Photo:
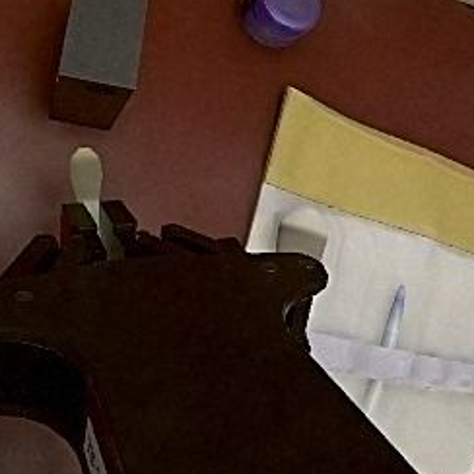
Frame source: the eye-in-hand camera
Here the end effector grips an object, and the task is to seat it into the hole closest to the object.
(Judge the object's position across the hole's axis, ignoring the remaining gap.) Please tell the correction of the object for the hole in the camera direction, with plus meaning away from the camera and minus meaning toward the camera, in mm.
-3.9 mm

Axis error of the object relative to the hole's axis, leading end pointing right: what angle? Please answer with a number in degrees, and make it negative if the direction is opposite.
-16

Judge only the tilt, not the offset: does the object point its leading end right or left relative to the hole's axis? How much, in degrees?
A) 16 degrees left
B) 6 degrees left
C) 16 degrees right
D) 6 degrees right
A

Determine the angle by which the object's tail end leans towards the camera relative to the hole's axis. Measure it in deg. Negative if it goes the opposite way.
-4
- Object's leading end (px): (83, 148)
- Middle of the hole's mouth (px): (100, 89)
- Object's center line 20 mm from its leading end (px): (88, 207)
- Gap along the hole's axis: 20.3 mm
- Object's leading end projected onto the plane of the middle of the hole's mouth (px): (94, 92)
